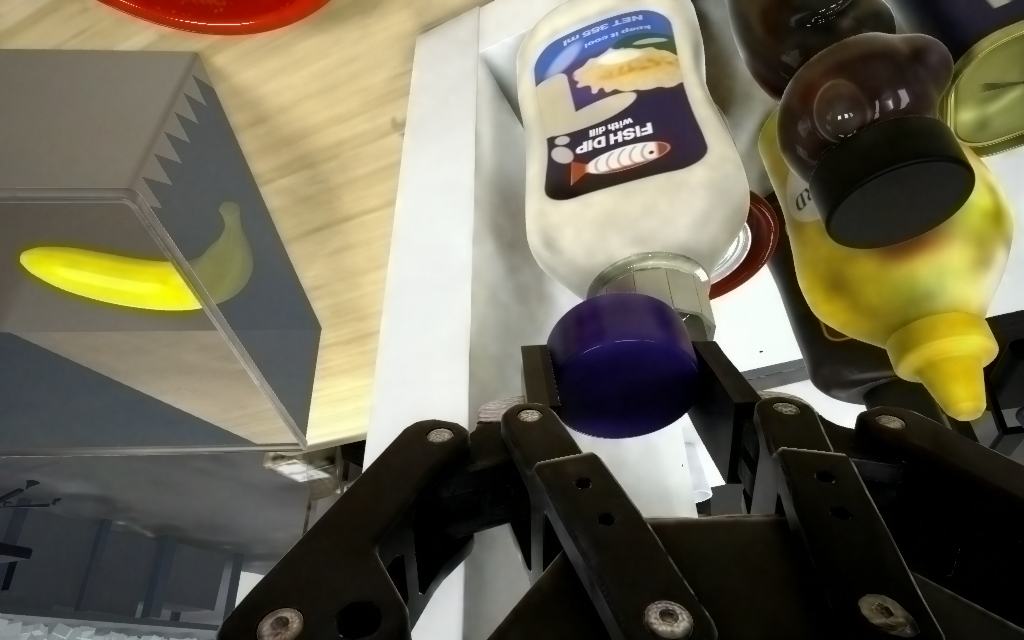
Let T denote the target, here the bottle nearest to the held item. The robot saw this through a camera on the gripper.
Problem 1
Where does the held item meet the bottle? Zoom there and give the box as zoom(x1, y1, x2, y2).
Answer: zoom(360, 120, 770, 530)
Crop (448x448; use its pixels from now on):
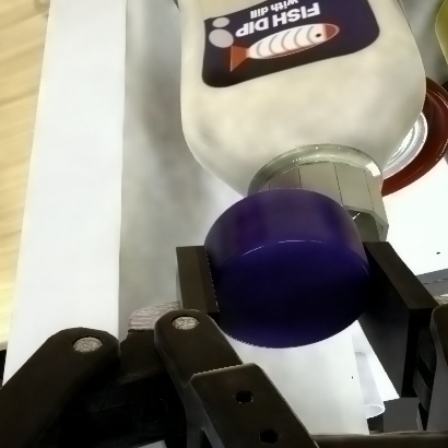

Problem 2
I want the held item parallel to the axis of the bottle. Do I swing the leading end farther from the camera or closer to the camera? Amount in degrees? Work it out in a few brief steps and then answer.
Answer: If it were straight, the held item would be seen about 60° from end-on
It's seen about 47° from end-on
Its back end leans 60 - 47 = 13° closer to the camera, so its leading end points farther from the camera
So: 13 deg closer

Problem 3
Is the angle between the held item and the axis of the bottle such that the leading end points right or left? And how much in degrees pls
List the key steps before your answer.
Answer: Leading end at (278, 247)
10 mm back along its center line: (284, 276)
If it were straight, that would be at (283, 282)
The difference has a component of 2.5 px right
At about 4.05 px/mm, that's 2.5 / 4.05 = 0.6 mm
Its back end leans asin(0.6 / 10) = 3° that way, so its leading end points left
So: 3 deg left

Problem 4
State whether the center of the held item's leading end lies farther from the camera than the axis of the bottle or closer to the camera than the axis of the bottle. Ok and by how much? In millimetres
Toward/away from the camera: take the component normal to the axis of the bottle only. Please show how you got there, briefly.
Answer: Leading end at (278, 247), bottle at (322, 241)
Gap along the axis ≈ 7.7 mm
Pushed straight on, it lands at (274, 222)
Its miss has a component of 25.9 px closer to the camera
Scale that way ≈ 1.88 px/mm
Offset = 25.9 / 1.88 = 13.8 mm
So: 13.8 mm closer
